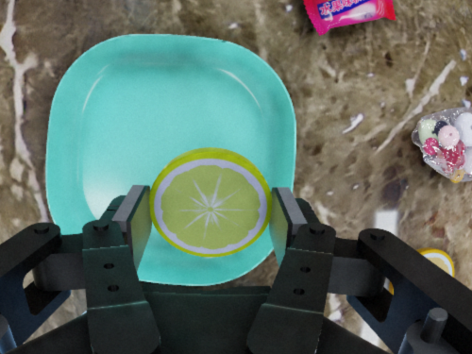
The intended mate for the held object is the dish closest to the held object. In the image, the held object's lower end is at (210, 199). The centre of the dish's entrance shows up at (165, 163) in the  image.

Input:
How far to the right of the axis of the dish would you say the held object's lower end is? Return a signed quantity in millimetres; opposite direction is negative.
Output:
23
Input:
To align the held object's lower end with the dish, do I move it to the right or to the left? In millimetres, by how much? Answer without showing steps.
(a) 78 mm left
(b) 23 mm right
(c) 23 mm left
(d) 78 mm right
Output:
c
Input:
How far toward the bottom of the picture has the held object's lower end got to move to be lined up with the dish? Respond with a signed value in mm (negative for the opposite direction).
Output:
-13
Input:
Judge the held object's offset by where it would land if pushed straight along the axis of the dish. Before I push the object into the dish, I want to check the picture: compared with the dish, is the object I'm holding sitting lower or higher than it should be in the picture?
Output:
lower
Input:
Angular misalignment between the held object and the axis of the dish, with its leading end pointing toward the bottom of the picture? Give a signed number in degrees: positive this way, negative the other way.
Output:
-18.9
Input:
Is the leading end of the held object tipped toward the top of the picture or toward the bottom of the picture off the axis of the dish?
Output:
Up
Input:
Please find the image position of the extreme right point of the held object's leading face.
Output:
(268, 199)
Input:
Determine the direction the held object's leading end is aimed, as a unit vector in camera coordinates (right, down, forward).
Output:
[0.01, -0.27, 0.96]
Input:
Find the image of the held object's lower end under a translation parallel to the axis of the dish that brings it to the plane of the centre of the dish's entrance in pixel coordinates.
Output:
(211, 189)
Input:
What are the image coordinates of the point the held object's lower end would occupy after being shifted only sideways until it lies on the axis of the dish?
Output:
(156, 169)
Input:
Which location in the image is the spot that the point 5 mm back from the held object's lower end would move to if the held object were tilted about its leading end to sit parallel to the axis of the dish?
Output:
(210, 202)
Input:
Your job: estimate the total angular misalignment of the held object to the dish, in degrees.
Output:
18.9
